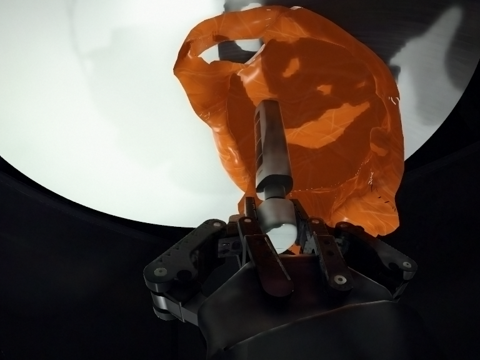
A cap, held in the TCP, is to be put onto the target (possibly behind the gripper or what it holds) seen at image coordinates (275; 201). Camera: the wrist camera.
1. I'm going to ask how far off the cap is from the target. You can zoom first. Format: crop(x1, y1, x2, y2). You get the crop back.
crop(190, 150, 300, 260)
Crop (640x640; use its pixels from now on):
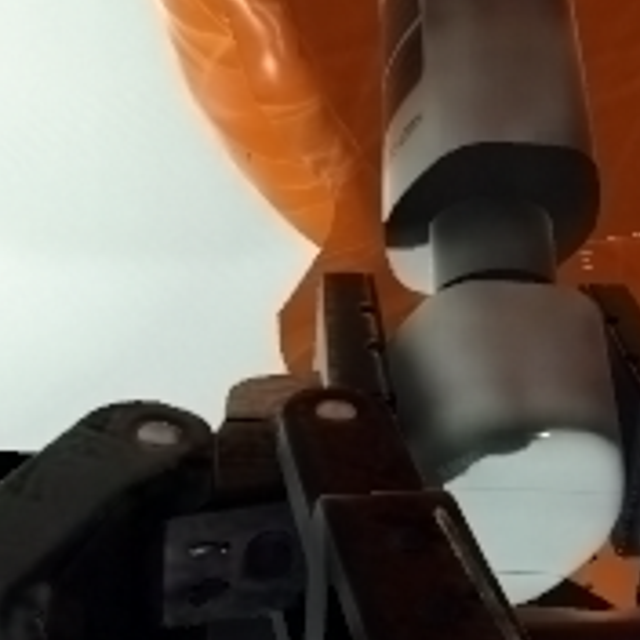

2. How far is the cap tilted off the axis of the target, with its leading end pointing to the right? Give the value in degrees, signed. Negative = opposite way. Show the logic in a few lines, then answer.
Leading end at (482, 392)
20 mm back along its center line: (494, 526)
If it were straight, that would be at (489, 540)
The difference has a component of 6.1 px to the right
At about 8.13 px/mm, that's 6.1 / 8.13 = 0.8 mm
Its rear end leans asin(0.8 / 20) = 2° that way, so its leading end points to the left
Answer: -2

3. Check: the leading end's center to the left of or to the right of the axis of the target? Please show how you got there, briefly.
Leading end at (482, 392), target at (495, 298)
Gap along the axis ≈ 17.4 mm
Pushed straight on, it lands at (475, 274)
Its miss has a component of 18.9 px to the left
Scale that way ≈ 7.14 px/mm
Offset = 18.9 / 7.14 = 2.6 mm
Answer: Left

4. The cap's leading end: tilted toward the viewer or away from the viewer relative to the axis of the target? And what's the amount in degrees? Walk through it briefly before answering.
If it were straight, the cap would be seen about 68° from end-on
It's seen about 55° from end-on
Its rear end leans 68 - 55 = 13° toward the viewer, so its leading end points away from the viewer
Answer: Away, 13°

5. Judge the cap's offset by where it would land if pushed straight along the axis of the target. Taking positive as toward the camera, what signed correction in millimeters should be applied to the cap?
-8.1 mm

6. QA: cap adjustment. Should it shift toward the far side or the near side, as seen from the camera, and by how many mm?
Far side, 8.1 mm

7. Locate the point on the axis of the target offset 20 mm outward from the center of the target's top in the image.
(503, 431)

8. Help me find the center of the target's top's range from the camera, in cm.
17.7 cm

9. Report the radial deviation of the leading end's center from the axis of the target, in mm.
8.5 mm
